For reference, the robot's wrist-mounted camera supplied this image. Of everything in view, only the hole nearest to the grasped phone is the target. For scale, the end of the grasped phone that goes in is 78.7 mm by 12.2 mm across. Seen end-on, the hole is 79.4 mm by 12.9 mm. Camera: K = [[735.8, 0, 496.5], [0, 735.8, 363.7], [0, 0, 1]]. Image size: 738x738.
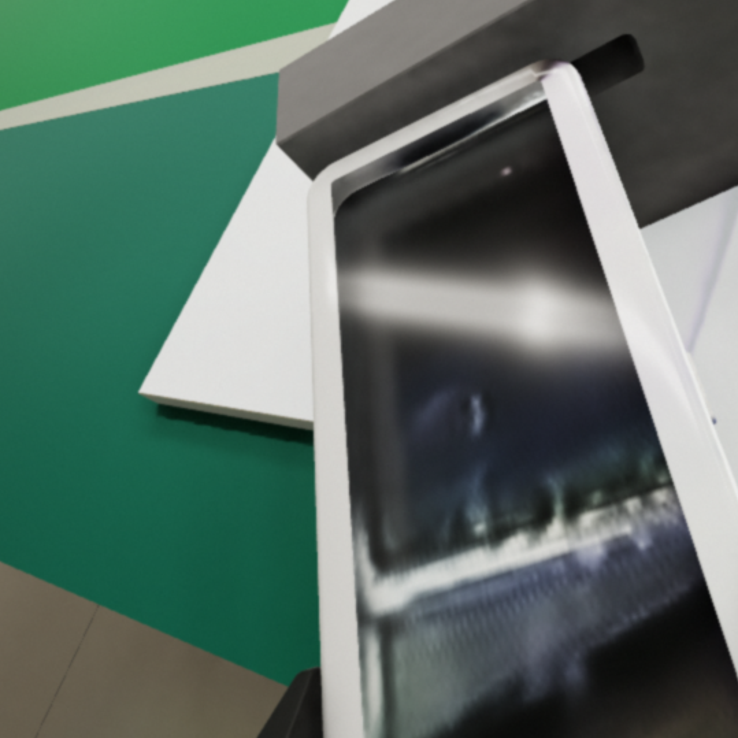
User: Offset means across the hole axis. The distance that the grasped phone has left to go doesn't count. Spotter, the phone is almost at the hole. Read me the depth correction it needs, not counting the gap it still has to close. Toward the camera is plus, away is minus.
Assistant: -4.0 mm
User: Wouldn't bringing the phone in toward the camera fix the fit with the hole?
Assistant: No
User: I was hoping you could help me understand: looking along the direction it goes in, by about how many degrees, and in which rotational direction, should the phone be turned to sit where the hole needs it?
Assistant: 3° counterclockwise
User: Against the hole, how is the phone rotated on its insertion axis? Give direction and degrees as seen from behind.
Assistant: Clockwise 3°
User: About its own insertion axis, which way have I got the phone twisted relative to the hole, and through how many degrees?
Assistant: Clockwise, through 3 degrees.
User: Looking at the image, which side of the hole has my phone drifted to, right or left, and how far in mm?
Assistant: Left, 17.7 mm
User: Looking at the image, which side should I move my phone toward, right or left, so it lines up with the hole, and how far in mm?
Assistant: Right, 17.7 mm
